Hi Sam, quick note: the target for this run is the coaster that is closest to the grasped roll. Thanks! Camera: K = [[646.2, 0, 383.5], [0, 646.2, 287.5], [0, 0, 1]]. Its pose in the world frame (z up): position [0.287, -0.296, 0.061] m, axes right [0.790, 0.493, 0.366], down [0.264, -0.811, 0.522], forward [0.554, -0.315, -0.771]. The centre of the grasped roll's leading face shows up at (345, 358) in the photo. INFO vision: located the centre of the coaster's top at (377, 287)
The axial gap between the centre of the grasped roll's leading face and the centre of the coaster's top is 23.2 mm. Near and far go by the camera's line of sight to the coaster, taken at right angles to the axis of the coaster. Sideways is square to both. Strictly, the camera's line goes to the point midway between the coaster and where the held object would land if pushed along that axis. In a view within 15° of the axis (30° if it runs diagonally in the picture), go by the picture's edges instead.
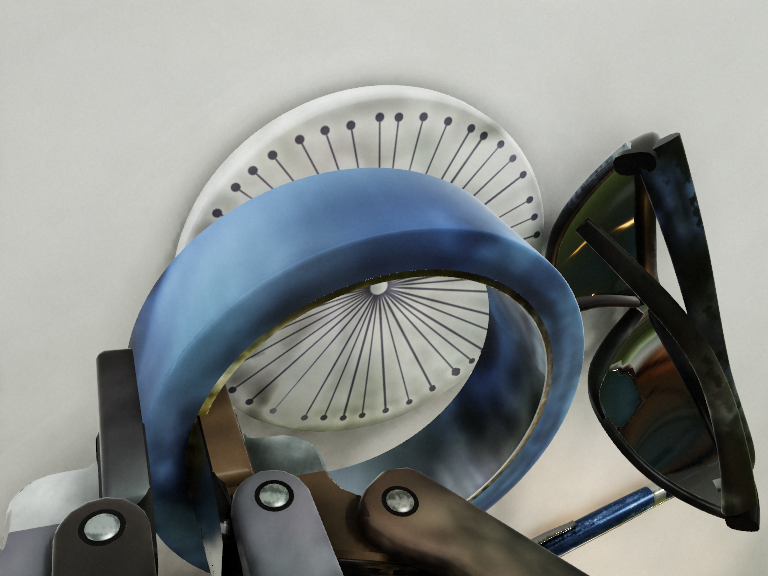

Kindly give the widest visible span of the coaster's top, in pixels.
396 px
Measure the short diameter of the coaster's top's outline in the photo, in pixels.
310 px
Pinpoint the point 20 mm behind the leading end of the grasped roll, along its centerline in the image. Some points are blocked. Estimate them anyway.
(377, 418)
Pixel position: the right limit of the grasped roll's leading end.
(520, 252)
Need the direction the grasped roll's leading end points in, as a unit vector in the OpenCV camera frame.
[-0.37, -0.54, 0.76]
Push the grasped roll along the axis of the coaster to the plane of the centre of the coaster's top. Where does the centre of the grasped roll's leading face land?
(317, 304)
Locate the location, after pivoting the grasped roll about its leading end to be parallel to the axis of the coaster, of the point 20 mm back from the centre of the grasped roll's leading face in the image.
(376, 417)
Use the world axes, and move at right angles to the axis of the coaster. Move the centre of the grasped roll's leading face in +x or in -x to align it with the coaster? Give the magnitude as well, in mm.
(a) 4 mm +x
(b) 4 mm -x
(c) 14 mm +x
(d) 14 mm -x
c
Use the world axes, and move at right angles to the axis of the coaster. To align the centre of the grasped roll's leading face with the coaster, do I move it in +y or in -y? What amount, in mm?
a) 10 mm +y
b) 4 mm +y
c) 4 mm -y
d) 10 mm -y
a
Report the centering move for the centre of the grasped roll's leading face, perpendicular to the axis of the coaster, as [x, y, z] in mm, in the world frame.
[13.8, 9.9, 0.0]
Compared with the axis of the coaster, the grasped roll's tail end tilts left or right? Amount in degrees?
0°
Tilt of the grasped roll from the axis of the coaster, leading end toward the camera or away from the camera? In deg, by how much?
toward, 1°
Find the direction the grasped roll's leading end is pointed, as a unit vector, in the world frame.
[-0.02, 0.01, -1.00]
